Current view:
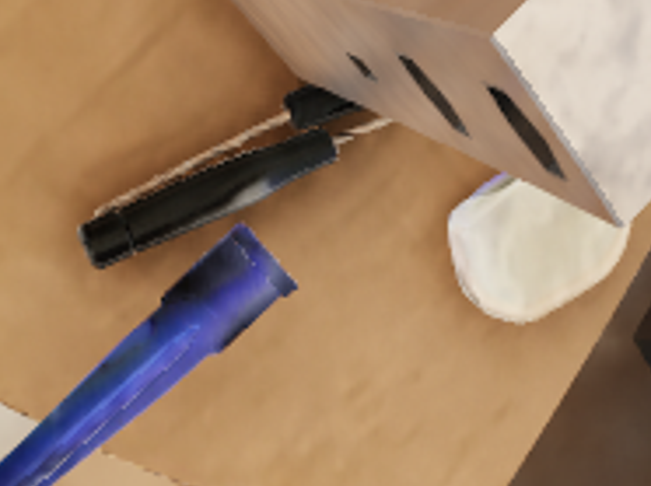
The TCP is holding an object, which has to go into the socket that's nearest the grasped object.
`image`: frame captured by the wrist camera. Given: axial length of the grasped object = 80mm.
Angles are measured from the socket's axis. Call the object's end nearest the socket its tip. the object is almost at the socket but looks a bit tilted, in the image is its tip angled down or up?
its tip is angled down.
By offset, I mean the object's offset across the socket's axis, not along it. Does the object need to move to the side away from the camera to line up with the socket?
No
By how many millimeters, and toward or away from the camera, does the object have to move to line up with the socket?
7.2 mm toward the camera.
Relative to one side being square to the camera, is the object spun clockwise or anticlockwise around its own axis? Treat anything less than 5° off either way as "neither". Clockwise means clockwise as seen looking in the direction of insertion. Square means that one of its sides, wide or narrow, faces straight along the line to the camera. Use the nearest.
Clockwise
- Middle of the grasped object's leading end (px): (270,253)
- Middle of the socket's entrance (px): (435,96)
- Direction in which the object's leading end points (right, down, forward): [0.74, -0.68, -0.03]
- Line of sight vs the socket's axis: 76.3°
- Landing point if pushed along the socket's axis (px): (423,102)
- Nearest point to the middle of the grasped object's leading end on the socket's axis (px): (274,254)
